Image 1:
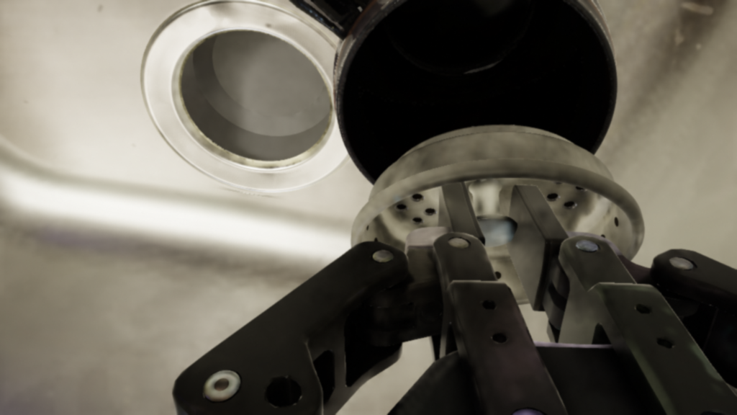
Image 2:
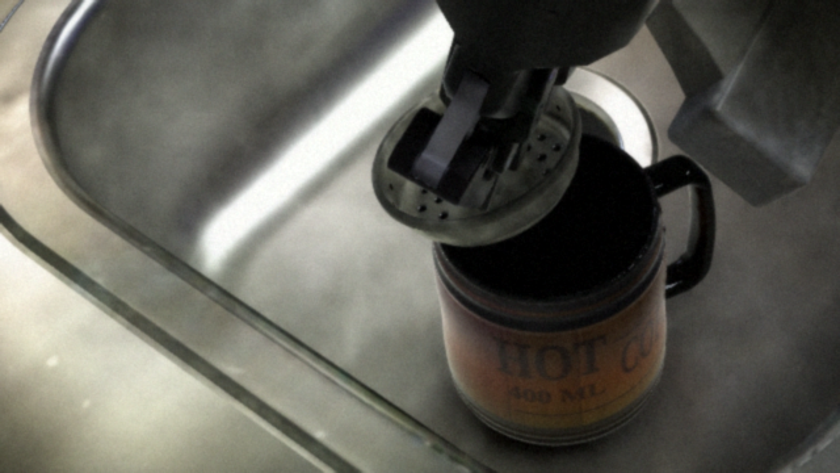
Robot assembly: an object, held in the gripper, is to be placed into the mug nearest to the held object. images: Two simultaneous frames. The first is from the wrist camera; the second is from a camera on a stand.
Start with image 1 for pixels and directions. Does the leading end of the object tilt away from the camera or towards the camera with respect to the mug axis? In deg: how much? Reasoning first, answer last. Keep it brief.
Leading end at (485, 187)
20 mm back along its center line: (489, 243)
If it were straight, that would be at (492, 230)
The difference has a component of 13.9 px away from the camera
At about 2.45 px/mm, that's 13.9 / 2.45 = 5.7 mm
Its rear end leans asin(5.7 / 20) = 17° that way, so its leading end points towards the camera
=> 17 deg towards
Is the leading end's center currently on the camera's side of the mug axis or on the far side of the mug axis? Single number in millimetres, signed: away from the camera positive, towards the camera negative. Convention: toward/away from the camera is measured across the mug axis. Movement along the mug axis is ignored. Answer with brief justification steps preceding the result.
Image 1: leading end at (485, 187), mug at (473, 115)
Image 2: leading end at (493, 187), mug at (546, 211)
Let g be the gap along the axis, d the offset away from image 1's camera, and s the offset to the right in image 1
s ≈ 0.1 mm
In image 1 it looks 22.5 mm out along the axis: 0.53 g + 0.85 d = 22.5
In image 2 it looks -19.4 mm across the axis (right is positive): -0.96 d - 0.27 s = -19.4
Solving: g = 10.1 mm, d = 20.2 mm
=> 20.2
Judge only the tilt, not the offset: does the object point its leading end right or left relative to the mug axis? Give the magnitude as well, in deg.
4 deg right
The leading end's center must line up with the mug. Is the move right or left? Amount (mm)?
0.1 mm left
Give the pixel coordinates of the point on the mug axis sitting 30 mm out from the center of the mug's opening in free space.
(483, 176)
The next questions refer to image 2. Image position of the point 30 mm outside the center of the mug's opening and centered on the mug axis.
(542, 162)
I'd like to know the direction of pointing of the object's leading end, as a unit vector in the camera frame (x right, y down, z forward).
[0.35, 0.67, 0.65]
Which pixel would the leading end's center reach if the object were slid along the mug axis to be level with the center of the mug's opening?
(495, 204)
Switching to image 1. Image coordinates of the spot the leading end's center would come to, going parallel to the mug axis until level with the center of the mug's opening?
(482, 167)
